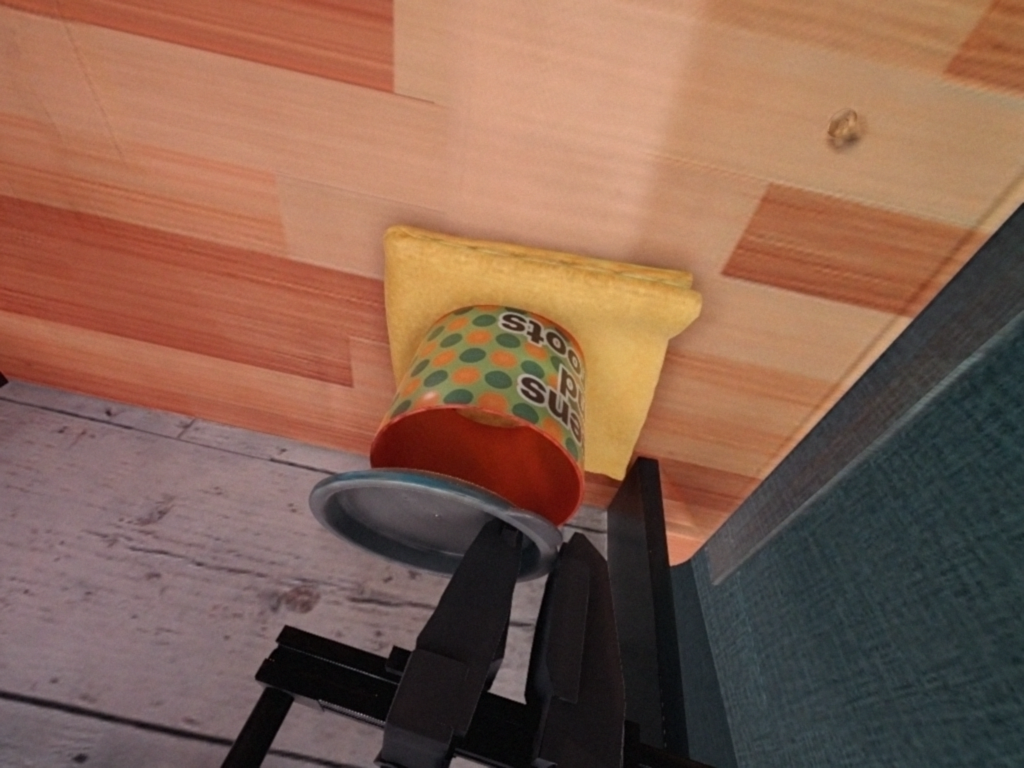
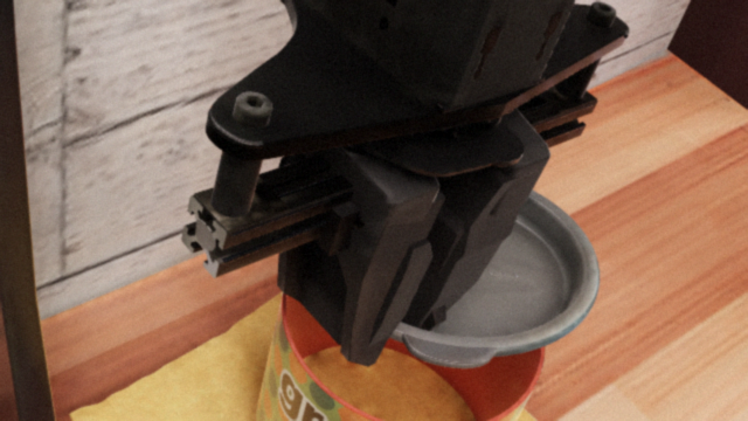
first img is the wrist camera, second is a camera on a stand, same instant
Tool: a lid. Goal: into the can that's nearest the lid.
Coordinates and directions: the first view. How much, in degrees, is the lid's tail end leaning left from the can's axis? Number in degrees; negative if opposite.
0

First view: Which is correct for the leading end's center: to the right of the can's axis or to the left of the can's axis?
Left

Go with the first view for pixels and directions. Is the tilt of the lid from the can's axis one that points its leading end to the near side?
Yes

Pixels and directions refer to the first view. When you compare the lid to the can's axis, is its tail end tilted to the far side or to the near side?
Far side
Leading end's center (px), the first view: (439, 516)
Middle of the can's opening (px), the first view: (474, 483)
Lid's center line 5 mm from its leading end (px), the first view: (434, 534)
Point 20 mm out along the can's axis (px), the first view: (459, 545)
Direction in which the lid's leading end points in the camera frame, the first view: [0.18, -0.76, 0.63]
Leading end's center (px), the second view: (451, 269)
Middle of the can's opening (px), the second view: (415, 317)
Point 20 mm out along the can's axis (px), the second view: (436, 261)
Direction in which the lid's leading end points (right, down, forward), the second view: [-0.11, 0.79, 0.60]
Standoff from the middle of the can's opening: 12.9 mm
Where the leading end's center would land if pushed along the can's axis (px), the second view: (437, 304)
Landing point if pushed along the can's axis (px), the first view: (450, 478)

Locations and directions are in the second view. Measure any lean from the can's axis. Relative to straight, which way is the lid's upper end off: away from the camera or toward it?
Its upper end is off away from the camera.

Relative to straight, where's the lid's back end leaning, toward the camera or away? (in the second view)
It's leaning away from the camera.

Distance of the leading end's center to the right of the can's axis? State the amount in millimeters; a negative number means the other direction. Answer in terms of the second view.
3.8

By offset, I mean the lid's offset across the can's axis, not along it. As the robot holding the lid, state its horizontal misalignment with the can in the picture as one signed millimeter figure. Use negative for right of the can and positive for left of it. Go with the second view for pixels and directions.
-3.8 mm
